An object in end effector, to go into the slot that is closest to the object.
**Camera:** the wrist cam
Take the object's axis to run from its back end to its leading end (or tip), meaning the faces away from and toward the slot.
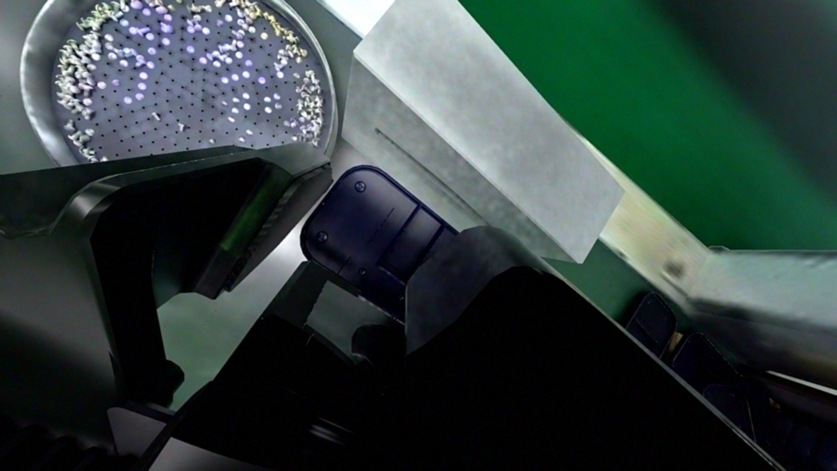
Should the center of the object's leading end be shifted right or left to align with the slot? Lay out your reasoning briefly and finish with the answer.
Leading end at (433, 211), slot at (444, 187)
Gap along the axis ≈ 12.6 mm
Pushed straight in, it lands at (451, 185)
Its miss has a component of 5.0 px right
Scale that way ≈ 2.49 px/mm
Offset = 5.0 / 2.49 = 2.0 mm
Final answer: left
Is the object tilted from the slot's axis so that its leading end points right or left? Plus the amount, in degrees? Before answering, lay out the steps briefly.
Leading end at (433, 211)
30 mm back along its center line: (388, 277)
If it were straight, that would be at (387, 276)
The difference has a component of 0.5 px right
At about 2.71 px/mm, that's 0.5 / 2.71 = 0.2 mm
Its back end leans asin(0.2 / 30) = 0° that way
Final answer: 0°
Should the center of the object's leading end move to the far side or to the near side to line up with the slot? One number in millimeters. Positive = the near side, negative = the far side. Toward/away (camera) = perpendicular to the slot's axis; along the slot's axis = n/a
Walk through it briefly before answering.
Leading end at (433, 211), slot at (444, 187)
Gap along the axis ≈ 12.6 mm
Pushed straight in, it lands at (451, 185)
Its miss has a component of 5.6 px to the near side
Scale that way ≈ 0.84 px/mm
Offset = 5.6 / 0.84 = 6.7 mm
Final answer: -6.7
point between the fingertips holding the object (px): (407, 245)
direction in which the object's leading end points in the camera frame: [0.56, -0.81, 0.14]
